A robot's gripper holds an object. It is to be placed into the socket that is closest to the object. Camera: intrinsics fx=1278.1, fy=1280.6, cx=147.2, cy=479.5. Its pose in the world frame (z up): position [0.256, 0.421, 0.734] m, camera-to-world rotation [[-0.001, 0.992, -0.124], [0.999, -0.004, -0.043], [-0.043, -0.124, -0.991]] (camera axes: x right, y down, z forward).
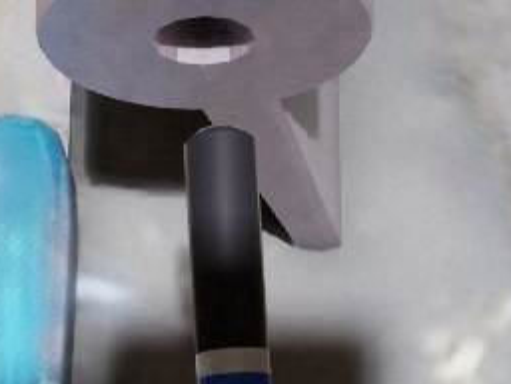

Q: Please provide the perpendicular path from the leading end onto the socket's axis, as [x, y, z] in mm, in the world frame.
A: [0.0, -1.5, -1.7]

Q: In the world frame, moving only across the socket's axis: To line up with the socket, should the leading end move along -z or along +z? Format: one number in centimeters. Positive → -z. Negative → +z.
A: 0.17

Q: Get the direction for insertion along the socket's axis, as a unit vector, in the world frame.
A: [-1.00, 0.00, 0.00]

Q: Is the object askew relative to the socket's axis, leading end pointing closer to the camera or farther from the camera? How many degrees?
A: Closer, 4 deg

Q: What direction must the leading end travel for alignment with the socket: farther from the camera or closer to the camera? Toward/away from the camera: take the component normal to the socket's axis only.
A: Farther

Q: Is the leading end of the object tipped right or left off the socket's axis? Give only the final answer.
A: Left

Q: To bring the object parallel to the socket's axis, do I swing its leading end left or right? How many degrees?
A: Right, 3 deg

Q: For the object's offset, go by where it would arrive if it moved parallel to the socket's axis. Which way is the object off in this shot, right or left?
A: It's off to the right.

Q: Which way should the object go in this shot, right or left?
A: It should go left.
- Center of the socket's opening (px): (204, 41)
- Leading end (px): (218, 129)
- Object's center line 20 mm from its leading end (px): (230, 319)
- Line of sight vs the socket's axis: 64 deg
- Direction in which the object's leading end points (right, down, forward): [-0.06, -1.00, 0.05]
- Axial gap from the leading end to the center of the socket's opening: 1.05 cm
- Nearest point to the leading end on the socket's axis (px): (204, 135)
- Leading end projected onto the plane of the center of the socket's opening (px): (218, 33)
